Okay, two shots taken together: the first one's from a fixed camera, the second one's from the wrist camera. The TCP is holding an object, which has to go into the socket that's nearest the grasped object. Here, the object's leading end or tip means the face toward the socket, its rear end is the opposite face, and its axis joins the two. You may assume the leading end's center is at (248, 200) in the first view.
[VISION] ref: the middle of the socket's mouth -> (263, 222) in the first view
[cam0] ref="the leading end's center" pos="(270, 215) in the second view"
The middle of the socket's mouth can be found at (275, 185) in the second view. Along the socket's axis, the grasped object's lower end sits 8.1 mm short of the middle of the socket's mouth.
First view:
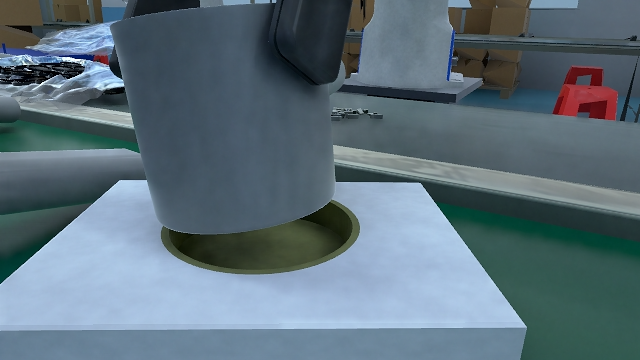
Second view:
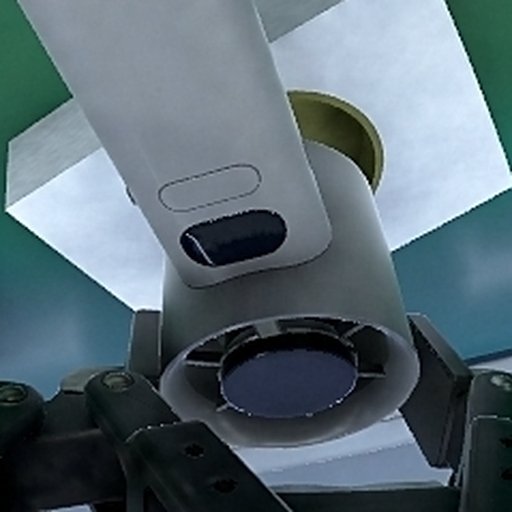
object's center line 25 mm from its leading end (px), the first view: (236, 120)
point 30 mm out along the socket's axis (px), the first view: (261, 131)
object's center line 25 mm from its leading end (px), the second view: (279, 289)
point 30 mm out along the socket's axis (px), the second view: (303, 268)
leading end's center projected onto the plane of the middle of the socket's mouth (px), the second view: (263, 194)
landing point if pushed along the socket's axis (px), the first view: (249, 223)
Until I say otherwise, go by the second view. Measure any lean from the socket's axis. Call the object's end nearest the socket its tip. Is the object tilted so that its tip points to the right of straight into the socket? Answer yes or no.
yes
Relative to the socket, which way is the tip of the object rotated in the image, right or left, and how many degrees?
Right, 8 degrees
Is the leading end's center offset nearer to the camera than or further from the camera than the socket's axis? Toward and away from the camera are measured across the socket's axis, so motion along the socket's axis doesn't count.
further
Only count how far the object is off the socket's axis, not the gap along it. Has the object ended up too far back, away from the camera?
Yes
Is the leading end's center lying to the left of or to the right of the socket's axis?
left
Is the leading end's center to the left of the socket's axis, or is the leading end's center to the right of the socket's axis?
left
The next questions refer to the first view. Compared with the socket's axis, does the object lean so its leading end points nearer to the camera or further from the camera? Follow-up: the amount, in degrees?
5° nearer
